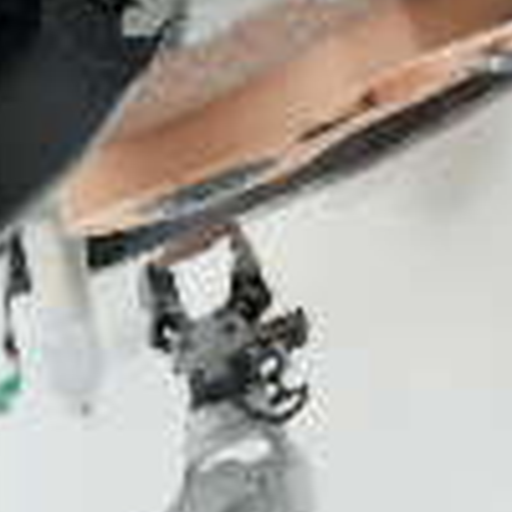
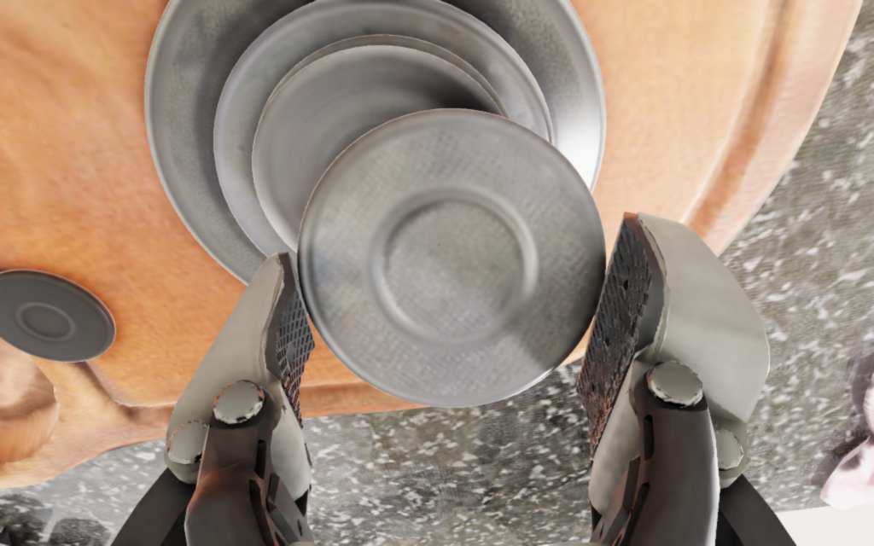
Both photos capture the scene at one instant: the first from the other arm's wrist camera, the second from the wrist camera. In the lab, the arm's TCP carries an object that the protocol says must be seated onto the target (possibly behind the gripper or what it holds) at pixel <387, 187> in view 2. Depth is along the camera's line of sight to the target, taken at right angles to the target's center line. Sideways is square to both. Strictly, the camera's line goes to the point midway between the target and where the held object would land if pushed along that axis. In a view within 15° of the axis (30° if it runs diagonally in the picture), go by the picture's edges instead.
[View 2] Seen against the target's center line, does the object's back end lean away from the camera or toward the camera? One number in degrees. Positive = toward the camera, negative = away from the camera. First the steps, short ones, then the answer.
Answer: Leading end at (450, 267)
10 mm back along its center line: (449, 279)
If it were straight, that would be at (453, 293)
The difference has a component of 12.4 px toward the camera
At about 3.34 px/mm, that's 12.4 / 3.34 = 3.7 mm
Its back end leans asin(3.7 / 10) = 22° that way, so its leading end points away from the camera
So: 22

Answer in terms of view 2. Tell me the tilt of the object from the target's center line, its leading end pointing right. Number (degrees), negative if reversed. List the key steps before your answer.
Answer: Leading end at (450, 267)
10 mm back along its center line: (449, 279)
If it were straight, that would be at (453, 293)
The difference has a component of 3.2 px left
At about 4.31 px/mm, that's 3.2 / 4.31 = 0.7 mm
Its back end leans asin(0.7 / 10) = 4° that way, so its leading end points right
So: 4

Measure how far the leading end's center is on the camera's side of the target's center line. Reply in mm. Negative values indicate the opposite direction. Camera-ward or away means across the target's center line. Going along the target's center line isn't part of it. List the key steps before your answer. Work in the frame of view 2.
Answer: View 2: leading end at (450, 267), target at (387, 187)
View 1: leading end at (194, 242), target at (206, 204)
Let g be the gap along the axis, d the offset away from view 2's camera, and s the offset to the right in view 2
s ≈ 16.1 mm
In view 2 it looks 18.4 mm out along the axis: 0.48 g + 0.87 d - 0.1 s = 18.4
In view 1 it looks 30.4 mm out along the axis: 0.99 g - 0.1 d + 0.03 s = 30.4
Solving: g = 30.8 mm, d = 6.0 mm
So: -6.0
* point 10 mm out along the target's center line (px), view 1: (208, 214)
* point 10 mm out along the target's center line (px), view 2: (386, 205)
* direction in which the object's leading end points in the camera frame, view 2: [0.03, -0.28, 0.96]
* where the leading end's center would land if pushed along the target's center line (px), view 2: (443, 204)
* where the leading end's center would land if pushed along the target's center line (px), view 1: (187, 210)
